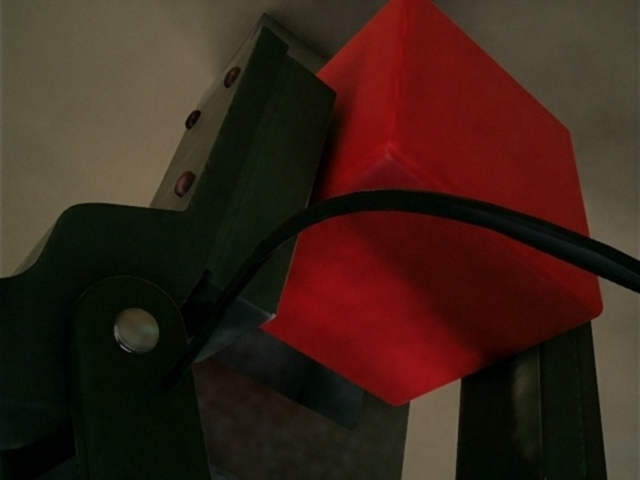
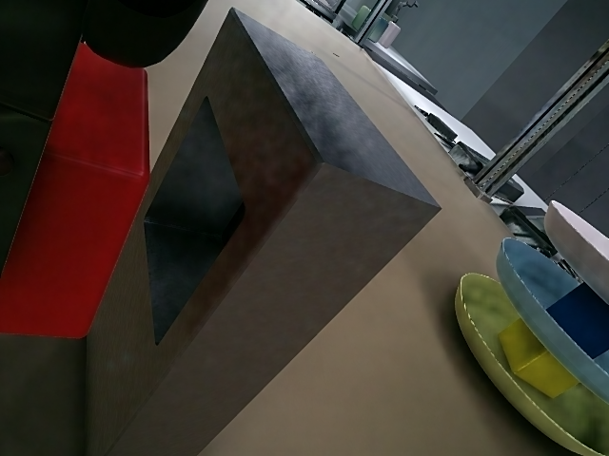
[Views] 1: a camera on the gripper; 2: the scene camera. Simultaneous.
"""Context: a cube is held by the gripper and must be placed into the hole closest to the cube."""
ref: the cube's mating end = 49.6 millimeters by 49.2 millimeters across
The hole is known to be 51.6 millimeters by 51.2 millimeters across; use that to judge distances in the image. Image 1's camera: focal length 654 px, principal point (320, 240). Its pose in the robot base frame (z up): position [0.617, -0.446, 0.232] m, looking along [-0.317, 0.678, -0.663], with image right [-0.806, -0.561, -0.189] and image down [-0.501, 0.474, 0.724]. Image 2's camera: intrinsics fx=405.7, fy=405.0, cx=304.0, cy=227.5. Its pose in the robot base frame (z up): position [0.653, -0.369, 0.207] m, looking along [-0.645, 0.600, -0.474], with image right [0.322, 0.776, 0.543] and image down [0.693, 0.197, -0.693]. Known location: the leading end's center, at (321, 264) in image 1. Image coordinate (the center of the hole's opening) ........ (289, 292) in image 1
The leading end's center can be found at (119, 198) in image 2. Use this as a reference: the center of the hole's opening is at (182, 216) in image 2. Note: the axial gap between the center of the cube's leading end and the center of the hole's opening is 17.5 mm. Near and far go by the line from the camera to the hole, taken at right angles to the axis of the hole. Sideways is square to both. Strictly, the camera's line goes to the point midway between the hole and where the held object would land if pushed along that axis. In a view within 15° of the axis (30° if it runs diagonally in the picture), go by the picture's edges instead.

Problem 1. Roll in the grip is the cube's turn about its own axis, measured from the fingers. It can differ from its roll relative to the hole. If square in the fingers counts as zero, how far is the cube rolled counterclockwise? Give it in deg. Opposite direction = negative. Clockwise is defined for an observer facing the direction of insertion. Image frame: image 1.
0
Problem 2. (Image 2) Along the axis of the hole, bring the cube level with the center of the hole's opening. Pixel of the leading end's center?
(187, 213)
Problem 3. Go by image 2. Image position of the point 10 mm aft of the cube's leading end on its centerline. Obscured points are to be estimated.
(74, 187)
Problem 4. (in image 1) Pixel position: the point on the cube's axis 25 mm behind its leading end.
(401, 207)
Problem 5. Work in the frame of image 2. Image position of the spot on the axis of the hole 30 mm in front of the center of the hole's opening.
(59, 188)
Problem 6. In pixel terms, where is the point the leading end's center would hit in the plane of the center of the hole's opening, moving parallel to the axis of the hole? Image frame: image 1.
(280, 297)
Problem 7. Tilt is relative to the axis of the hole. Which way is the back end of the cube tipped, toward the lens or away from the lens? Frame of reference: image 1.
Away from the lens
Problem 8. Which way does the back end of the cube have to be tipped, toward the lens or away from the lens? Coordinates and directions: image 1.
Toward the lens
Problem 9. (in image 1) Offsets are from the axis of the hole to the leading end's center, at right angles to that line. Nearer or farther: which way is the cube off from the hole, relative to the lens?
Nearer
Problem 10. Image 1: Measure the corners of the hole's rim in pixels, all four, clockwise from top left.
(230, 166), (385, 264), (356, 433), (158, 329)
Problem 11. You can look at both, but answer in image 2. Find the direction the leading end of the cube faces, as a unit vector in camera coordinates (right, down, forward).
[0.82, 0.21, 0.53]
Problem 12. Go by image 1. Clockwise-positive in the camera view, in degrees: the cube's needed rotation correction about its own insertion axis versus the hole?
2°
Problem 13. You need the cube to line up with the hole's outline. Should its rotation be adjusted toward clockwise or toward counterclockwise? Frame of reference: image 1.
It should be adjusted toward clockwise.
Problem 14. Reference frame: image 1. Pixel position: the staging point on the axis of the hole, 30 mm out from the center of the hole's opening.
(364, 232)
